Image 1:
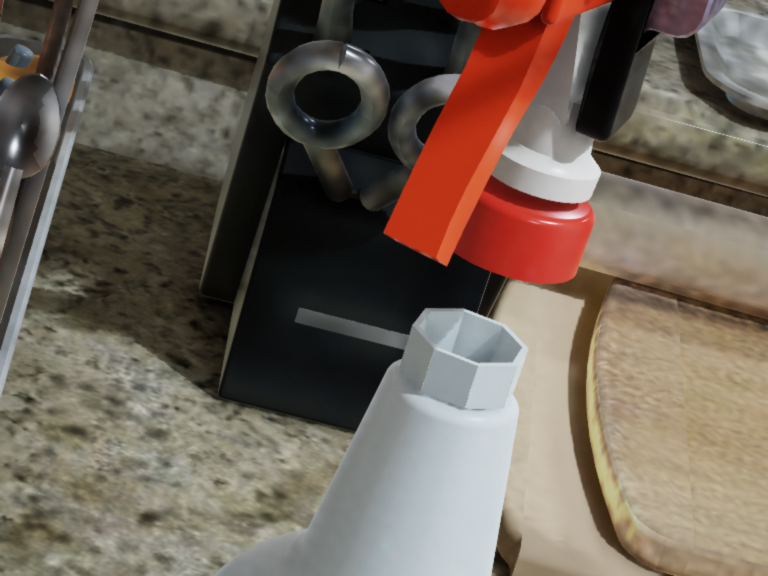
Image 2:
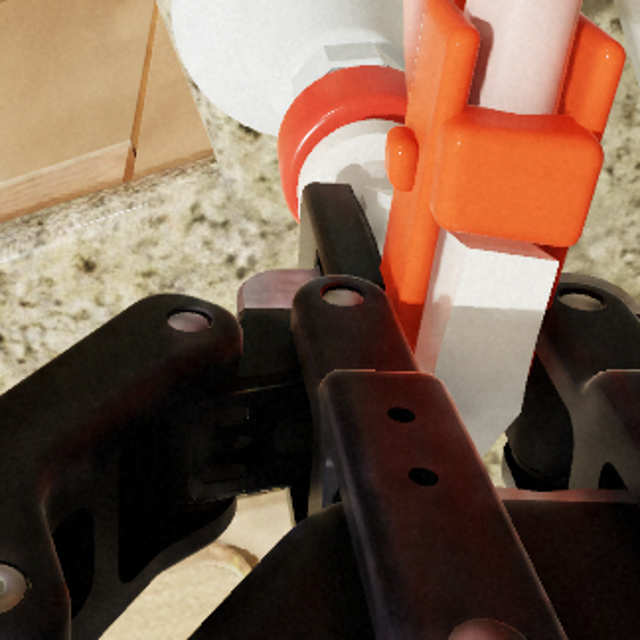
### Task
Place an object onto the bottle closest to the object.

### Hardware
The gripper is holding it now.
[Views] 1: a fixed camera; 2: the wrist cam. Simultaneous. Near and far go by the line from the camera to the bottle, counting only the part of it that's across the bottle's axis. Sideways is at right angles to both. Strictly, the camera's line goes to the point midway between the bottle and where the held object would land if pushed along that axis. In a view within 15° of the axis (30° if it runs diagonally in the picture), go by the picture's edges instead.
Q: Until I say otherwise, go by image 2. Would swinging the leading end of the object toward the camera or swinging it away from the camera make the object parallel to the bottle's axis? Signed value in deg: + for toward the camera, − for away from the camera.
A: -2

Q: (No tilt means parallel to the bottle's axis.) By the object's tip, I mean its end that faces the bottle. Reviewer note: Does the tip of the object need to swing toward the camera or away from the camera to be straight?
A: The tip needs to swing 2° away from the camera.

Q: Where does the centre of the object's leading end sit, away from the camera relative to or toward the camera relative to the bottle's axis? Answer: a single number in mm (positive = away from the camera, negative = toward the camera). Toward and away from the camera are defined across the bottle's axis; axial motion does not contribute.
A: -4.6

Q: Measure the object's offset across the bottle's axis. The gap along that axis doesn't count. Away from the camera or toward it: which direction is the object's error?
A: Toward the camera.

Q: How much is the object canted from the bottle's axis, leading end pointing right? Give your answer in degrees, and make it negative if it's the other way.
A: 1

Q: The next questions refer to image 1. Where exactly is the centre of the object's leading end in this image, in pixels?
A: (505, 248)

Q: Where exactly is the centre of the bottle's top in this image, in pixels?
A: (470, 336)

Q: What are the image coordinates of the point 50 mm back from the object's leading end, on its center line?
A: (577, 40)

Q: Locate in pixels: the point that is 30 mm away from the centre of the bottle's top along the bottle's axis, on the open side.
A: (508, 220)

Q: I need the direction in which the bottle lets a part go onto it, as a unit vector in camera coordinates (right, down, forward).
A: [-0.27, 0.87, 0.42]

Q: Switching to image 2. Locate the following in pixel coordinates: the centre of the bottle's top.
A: (355, 115)

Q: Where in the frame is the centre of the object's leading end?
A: (363, 144)

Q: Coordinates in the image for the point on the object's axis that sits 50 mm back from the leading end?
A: (408, 290)

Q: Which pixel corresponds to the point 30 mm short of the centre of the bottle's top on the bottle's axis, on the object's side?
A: (377, 174)

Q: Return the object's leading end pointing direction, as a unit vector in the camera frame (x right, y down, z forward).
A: [0.05, -0.41, 0.91]

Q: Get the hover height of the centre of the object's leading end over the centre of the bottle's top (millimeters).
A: 25.4 mm

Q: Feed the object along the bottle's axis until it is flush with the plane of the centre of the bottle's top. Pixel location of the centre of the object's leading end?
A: (346, 98)

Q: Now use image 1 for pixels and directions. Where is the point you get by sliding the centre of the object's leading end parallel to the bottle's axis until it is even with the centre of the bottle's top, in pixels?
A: (473, 346)
